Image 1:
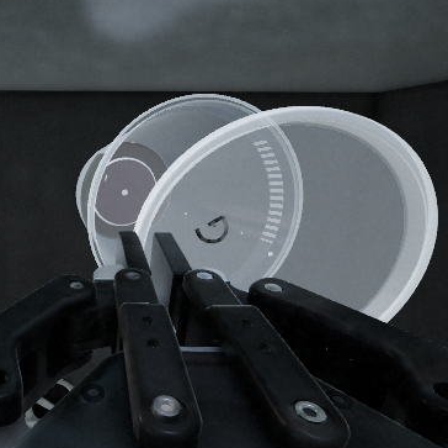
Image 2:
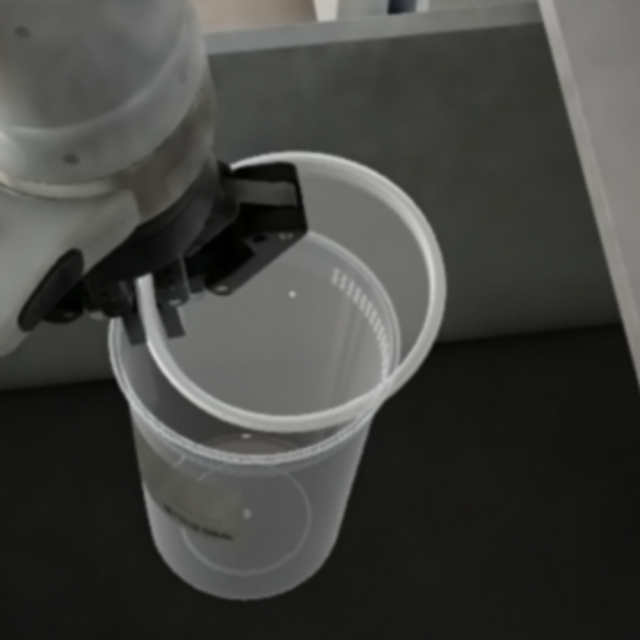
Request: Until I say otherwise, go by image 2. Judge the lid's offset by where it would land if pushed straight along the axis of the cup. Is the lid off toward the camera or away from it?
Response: toward

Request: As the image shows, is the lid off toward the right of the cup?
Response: Yes

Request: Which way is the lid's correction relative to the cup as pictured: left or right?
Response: Left

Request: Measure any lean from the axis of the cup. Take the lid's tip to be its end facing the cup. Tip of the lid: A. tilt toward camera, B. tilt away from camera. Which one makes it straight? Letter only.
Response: A

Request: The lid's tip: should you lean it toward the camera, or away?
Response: toward

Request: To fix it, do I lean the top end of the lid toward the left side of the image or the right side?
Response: Right side

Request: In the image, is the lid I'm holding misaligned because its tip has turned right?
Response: Yes

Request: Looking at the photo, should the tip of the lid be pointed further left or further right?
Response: It should be pointed further left.
